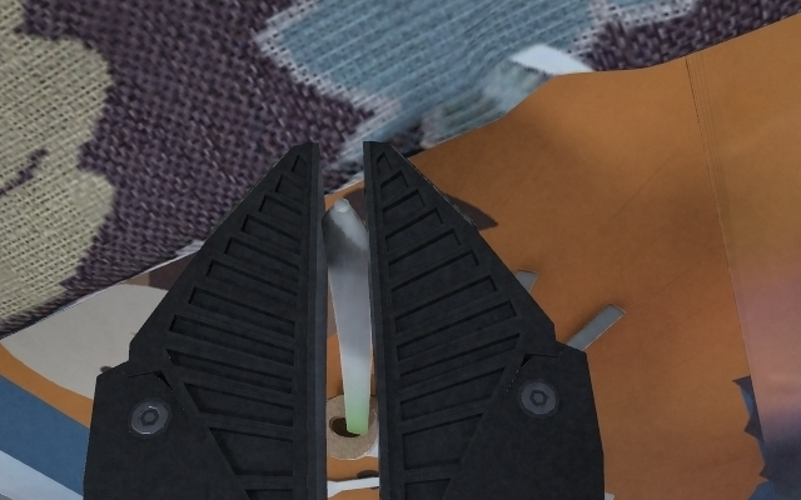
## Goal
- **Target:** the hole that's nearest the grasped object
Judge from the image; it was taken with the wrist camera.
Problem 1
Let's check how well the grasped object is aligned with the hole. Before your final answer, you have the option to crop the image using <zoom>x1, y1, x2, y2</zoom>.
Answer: <zoom>300, 370, 430, 500</zoom>
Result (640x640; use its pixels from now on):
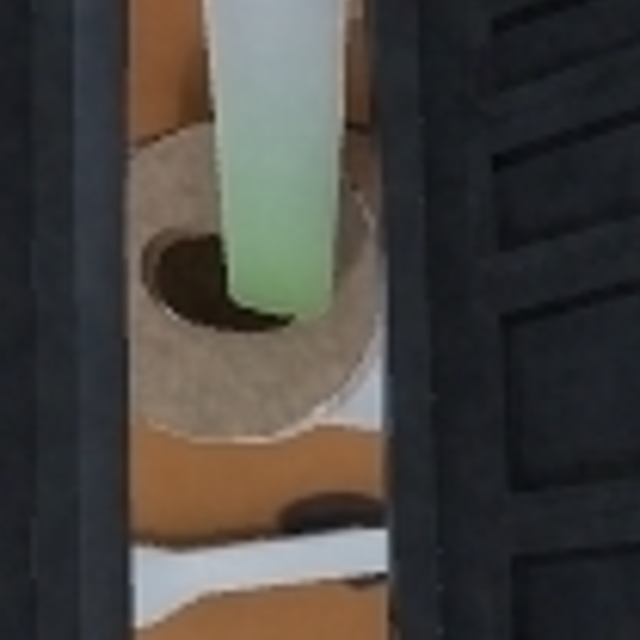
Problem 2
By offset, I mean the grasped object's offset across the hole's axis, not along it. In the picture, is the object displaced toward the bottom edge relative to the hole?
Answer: Yes
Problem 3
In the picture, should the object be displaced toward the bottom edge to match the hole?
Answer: No
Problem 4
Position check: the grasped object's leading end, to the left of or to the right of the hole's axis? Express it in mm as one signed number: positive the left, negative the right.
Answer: -4.6
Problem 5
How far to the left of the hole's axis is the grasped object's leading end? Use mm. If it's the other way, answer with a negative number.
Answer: -4.6
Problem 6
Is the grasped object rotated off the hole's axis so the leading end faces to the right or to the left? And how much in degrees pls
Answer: Left, 2°
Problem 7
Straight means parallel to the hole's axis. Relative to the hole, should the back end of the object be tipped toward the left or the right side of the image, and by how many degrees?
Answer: Toward the left side, 2 degrees
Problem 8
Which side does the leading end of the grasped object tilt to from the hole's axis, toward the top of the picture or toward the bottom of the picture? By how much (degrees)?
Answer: Down, 8°
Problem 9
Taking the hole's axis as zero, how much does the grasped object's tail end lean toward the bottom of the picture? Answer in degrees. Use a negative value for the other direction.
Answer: -8
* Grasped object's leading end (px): [279, 299]
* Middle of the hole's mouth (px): [225, 279]
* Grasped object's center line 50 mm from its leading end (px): [271, 169]
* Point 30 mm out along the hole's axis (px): [196, 260]
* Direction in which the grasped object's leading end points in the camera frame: [-0.04, 0.41, 0.91]
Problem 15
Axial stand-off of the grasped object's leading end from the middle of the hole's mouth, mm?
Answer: Unclear from nearly end-on: about 0 to 9 mm. A side view would help.
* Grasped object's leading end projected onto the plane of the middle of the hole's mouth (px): [280, 300]
